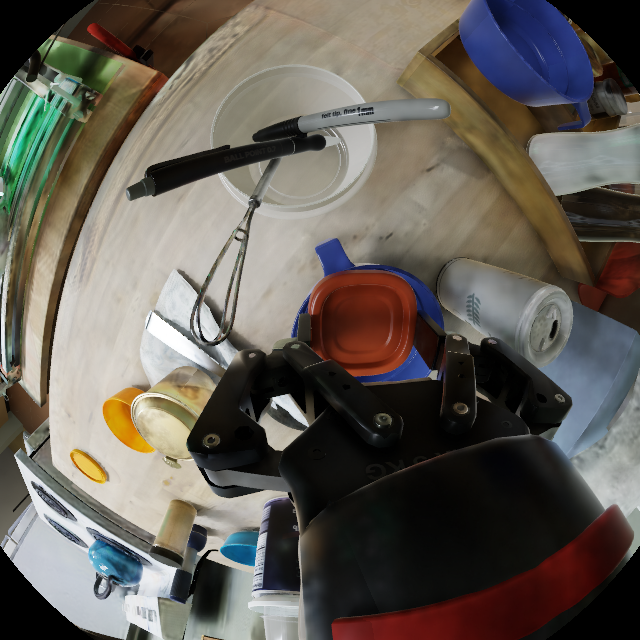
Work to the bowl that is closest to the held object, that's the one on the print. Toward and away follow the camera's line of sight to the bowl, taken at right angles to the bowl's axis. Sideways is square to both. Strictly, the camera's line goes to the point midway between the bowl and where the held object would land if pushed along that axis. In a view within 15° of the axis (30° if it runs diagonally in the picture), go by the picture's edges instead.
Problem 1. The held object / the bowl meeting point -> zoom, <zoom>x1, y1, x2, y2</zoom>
<zoom>200, 160, 500, 460</zoom>
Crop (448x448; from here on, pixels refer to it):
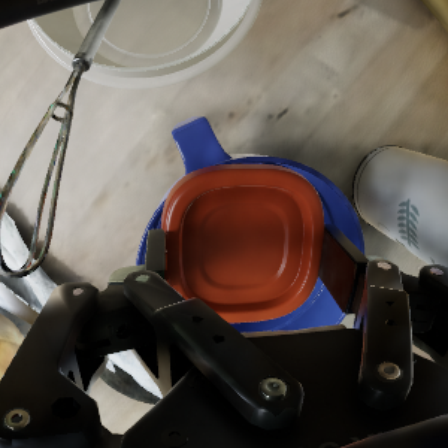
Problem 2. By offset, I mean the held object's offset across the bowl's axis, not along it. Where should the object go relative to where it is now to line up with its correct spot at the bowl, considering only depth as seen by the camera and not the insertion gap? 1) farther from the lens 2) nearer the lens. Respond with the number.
1
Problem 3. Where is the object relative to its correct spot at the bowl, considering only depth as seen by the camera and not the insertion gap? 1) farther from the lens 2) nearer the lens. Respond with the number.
2
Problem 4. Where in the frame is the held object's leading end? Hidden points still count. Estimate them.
(242, 244)
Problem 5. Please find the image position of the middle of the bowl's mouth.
(256, 277)
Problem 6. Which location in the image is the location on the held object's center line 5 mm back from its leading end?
(244, 248)
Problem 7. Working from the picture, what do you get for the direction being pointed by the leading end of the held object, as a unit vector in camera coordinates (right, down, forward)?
[-0.04, -0.33, 0.94]
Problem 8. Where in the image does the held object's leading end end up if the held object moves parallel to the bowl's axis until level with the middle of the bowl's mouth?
(241, 242)
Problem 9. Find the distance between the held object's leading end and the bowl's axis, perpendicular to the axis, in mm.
18
